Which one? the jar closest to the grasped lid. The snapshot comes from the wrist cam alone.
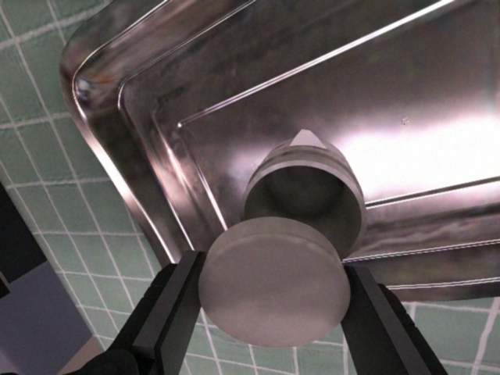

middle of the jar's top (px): (298,220)
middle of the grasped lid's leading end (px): (271,275)
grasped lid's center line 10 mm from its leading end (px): (271,295)
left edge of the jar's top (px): (239,208)
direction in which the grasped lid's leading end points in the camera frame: [0.08, -0.37, 0.92]
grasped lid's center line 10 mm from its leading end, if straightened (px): (266,295)
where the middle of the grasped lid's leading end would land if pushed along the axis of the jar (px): (273,265)

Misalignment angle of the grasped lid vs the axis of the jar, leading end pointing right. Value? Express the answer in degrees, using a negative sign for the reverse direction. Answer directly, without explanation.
-10

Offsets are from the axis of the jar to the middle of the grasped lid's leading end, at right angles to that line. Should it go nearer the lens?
Yes

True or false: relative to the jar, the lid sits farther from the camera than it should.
True

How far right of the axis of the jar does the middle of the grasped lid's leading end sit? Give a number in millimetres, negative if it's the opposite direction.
-6.4

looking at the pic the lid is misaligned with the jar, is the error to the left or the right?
to the left
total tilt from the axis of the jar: 10°
